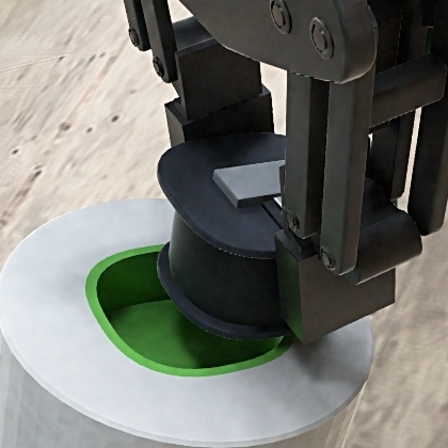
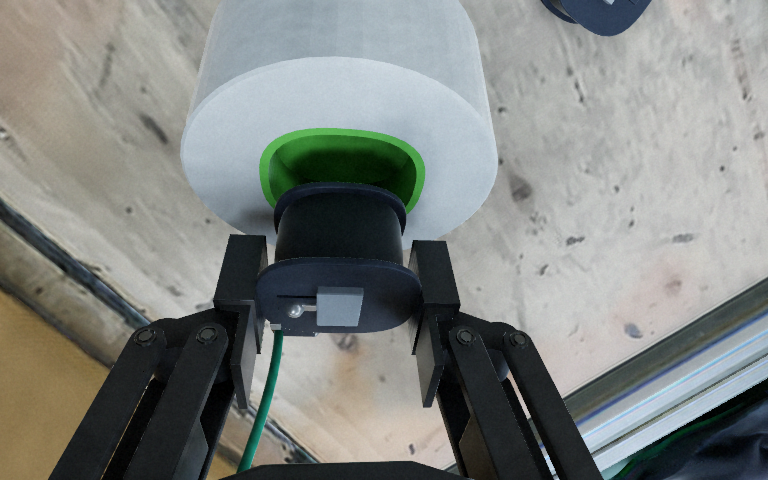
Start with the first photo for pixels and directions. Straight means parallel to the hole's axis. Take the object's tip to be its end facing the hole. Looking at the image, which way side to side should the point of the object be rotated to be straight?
Left
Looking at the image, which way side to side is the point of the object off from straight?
Right
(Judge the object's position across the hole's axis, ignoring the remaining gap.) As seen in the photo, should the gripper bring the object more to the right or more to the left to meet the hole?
It should bring it more to the left.
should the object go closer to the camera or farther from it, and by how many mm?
closer to the camera, 6.1 mm
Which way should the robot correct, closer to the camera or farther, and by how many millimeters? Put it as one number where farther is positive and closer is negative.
-6.1 mm
